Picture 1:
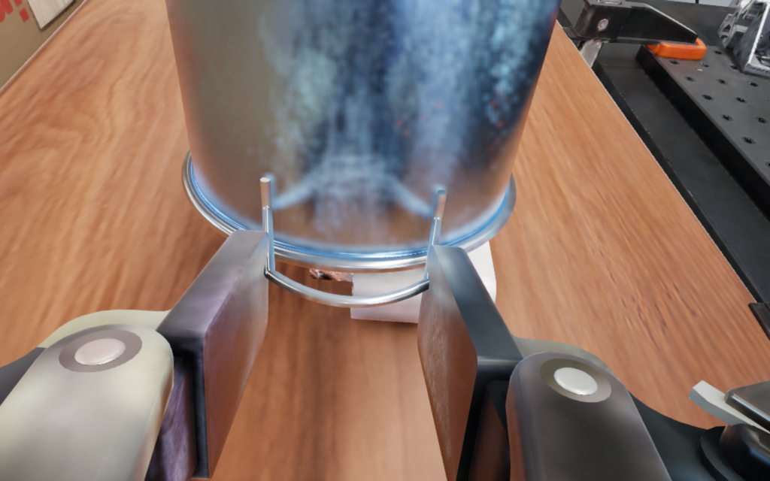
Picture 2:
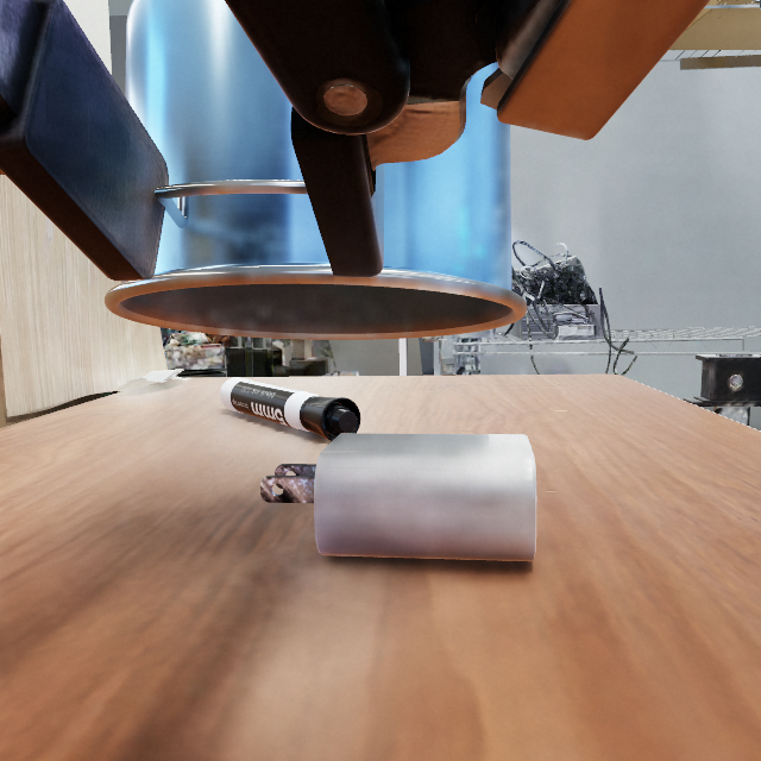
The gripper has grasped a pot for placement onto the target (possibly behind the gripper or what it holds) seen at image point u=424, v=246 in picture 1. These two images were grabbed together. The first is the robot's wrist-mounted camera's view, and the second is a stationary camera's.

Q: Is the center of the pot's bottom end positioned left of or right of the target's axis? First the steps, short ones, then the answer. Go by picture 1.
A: Bottom at (354, 166), target at (424, 246)
Gap along the axis ≈ 28.8 mm
Pushed straight on, it lands at (350, 232)
Its miss has a component of 75.8 px left
Scale that way ≈ 2.9 px/mm
Offset = 75.8 / 2.9 = 26.1 mm
So: left
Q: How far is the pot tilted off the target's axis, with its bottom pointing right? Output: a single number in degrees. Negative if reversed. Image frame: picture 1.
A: 1
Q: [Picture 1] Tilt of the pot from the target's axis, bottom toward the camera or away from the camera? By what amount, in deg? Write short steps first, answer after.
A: If it were straight, the pot would be seen about 52° from end-on
It's seen about 61° from end-on
Its upper end leans 61 - 52 = 9° away from the camera, so its bottom points toward the camera
So: 9° toward
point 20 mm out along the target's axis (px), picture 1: (434, 204)
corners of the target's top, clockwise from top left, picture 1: (358, 211), (487, 222), (499, 286), (352, 275)
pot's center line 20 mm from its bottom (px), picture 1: (358, 102)
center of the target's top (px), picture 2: (429, 442)
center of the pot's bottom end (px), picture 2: (320, 319)
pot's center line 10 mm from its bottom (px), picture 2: (321, 277)
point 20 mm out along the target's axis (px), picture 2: (428, 356)
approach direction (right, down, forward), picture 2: [0.01, 0.99, 0.10]
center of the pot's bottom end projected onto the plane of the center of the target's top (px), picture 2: (323, 438)
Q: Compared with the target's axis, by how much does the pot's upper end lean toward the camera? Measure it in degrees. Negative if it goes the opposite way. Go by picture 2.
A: -9
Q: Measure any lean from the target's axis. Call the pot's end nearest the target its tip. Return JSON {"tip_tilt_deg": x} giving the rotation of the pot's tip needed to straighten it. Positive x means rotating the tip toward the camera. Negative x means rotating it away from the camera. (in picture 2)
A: {"tip_tilt_deg": -9}
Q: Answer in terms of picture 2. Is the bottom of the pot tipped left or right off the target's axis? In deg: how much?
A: 1° left
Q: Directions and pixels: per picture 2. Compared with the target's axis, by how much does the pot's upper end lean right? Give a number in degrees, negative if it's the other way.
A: 1
